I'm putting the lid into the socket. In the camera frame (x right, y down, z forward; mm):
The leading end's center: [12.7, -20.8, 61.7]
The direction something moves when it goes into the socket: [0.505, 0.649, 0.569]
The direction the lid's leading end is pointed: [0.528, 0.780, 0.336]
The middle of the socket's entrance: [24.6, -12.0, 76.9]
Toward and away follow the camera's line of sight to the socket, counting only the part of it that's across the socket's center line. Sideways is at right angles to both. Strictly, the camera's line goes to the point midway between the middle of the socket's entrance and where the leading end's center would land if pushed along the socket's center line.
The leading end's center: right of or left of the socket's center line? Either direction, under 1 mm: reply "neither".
left

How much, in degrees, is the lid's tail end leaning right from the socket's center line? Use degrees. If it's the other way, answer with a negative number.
-3

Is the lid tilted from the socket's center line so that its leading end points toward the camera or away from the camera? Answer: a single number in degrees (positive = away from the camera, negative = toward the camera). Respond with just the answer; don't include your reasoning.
-15

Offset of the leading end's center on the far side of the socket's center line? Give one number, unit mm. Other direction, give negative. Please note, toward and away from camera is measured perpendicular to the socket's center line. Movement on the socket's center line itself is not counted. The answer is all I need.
-6
